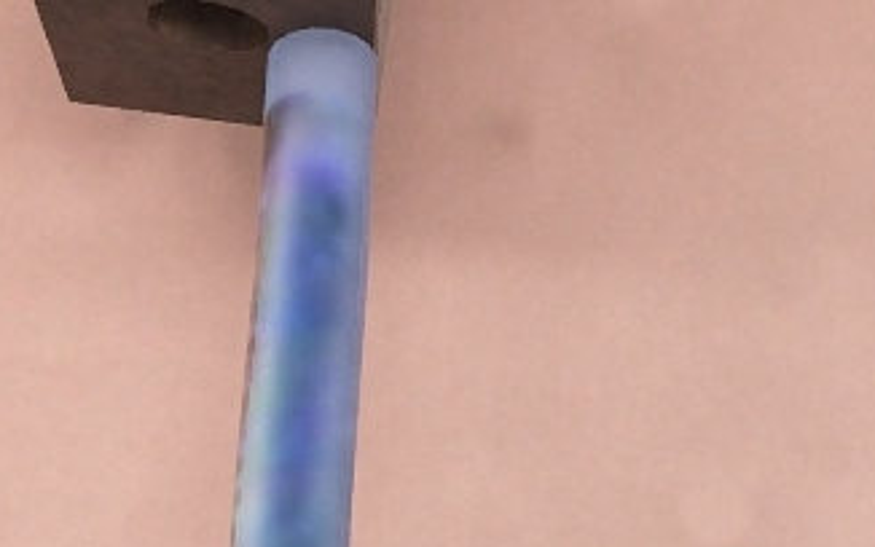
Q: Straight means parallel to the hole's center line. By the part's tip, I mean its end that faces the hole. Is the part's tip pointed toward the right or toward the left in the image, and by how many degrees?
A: Toward the left, 4°
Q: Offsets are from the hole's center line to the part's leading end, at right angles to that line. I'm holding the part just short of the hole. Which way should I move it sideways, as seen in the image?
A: Left.
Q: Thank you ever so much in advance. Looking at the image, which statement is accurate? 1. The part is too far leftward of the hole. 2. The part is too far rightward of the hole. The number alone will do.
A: 2
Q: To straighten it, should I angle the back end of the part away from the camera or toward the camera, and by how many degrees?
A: Away from the camera, 14 degrees
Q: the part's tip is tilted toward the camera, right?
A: no
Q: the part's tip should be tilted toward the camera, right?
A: yes
